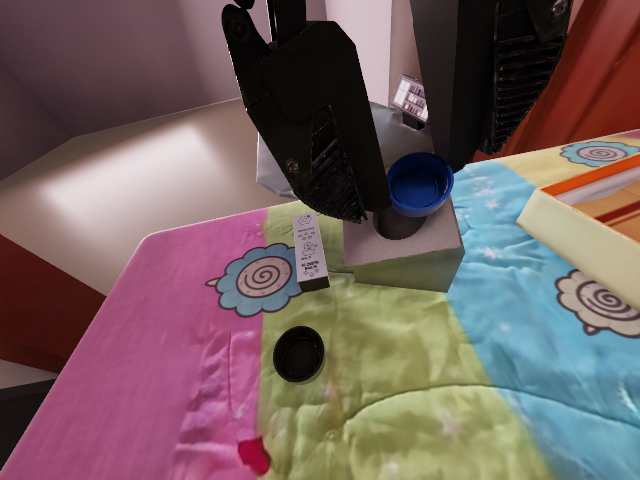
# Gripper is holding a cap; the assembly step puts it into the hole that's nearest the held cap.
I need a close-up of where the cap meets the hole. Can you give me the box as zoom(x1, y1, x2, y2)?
zoom(360, 130, 530, 300)
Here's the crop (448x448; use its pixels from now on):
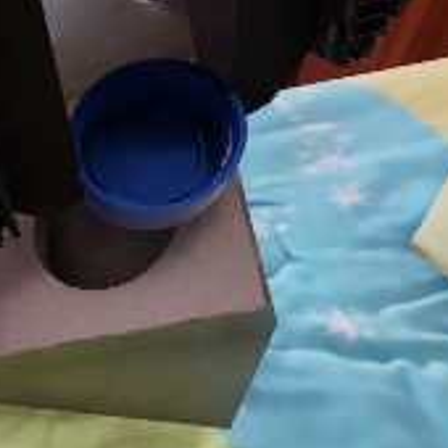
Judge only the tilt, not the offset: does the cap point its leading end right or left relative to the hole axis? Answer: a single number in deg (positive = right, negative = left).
-20
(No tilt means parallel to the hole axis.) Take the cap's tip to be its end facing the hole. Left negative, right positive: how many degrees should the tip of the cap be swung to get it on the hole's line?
20°
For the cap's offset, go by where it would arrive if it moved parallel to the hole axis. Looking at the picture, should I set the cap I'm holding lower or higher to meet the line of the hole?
lower
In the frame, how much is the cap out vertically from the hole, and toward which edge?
6 mm, toward the top edge
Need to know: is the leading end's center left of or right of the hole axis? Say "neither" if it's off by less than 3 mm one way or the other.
Right
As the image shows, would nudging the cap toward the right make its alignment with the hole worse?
Yes
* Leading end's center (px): x=145, y=163
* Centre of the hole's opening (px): x=100, y=221
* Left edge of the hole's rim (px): x=33, y=240
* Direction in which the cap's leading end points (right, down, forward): [0.28, 0.23, 0.93]
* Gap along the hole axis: 9 mm
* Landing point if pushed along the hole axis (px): x=156, y=181
